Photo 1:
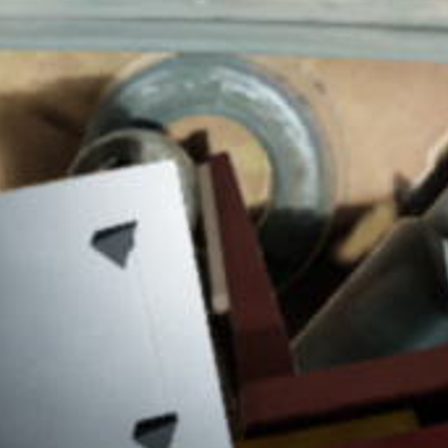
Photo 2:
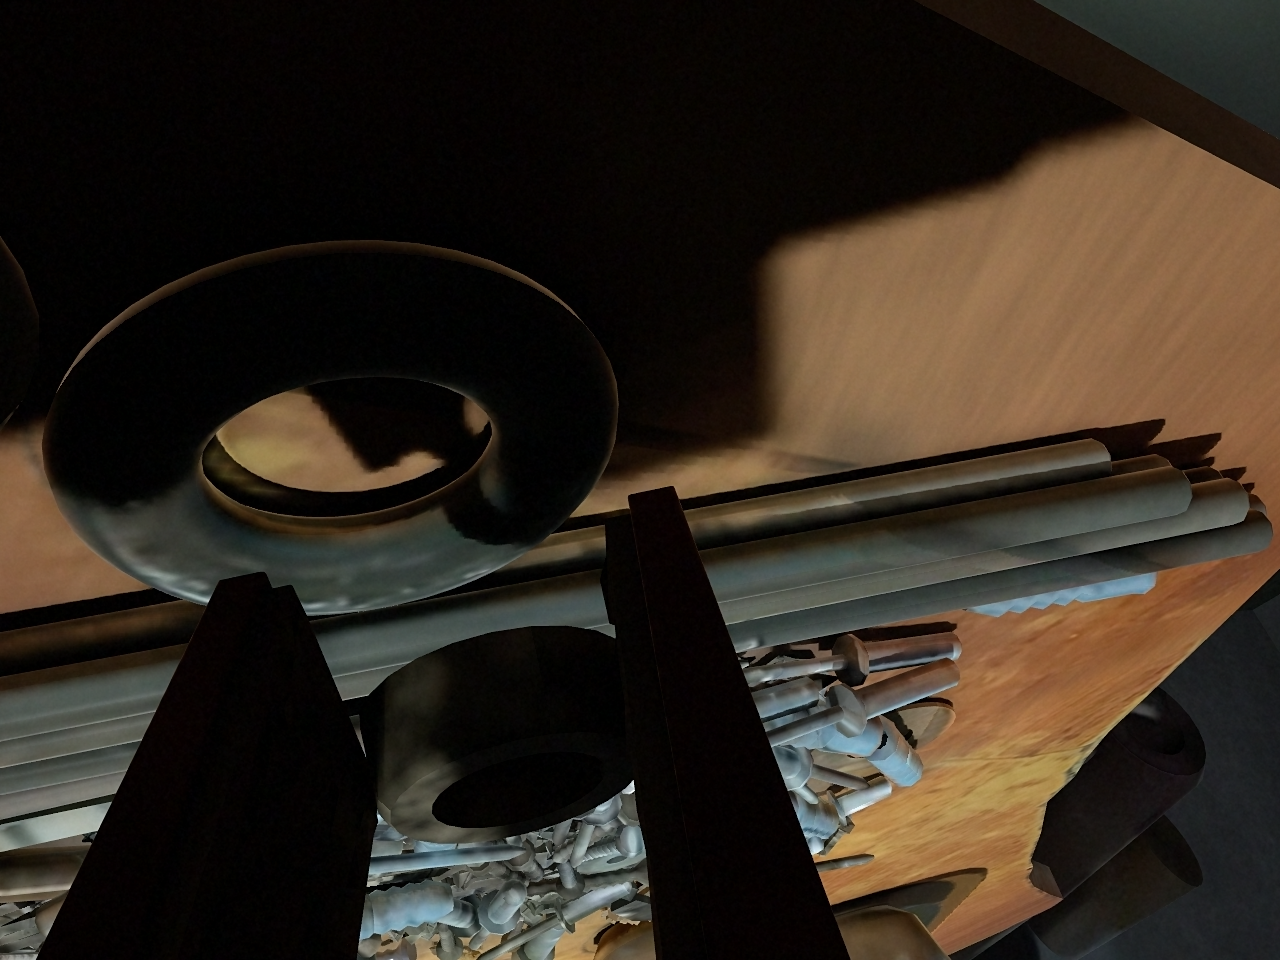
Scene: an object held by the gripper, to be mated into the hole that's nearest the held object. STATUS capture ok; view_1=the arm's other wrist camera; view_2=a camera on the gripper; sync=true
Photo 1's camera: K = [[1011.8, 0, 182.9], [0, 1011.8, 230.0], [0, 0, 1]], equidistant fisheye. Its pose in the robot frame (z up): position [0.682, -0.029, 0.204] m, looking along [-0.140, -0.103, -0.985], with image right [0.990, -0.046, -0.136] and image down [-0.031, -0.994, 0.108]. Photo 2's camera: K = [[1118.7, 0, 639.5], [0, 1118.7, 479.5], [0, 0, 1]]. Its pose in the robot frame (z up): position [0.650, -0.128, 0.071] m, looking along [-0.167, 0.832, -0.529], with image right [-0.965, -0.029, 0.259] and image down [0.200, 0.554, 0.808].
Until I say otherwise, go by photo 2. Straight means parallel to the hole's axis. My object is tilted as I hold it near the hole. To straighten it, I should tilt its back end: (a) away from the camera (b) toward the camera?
a
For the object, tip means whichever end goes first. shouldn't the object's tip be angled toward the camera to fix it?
yes
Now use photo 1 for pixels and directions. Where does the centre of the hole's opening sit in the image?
(202, 184)
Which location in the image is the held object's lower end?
(135, 195)
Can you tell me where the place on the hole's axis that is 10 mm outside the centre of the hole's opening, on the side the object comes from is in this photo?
(195, 188)
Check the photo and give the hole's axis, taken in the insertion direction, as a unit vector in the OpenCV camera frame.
[0.14, -0.11, 0.98]
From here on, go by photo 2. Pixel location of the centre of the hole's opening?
(358, 496)
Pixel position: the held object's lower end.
(499, 697)
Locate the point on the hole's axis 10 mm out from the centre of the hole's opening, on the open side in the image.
(373, 588)
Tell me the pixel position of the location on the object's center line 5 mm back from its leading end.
(511, 753)
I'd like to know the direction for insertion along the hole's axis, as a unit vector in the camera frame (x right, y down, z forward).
[-0.26, -0.81, 0.53]
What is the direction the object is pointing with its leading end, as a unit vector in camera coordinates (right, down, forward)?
[-0.26, -0.79, 0.55]
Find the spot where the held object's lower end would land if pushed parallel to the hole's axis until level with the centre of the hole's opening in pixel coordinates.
(453, 477)
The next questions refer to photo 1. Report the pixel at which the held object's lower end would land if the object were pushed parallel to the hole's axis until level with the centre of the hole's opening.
(157, 186)
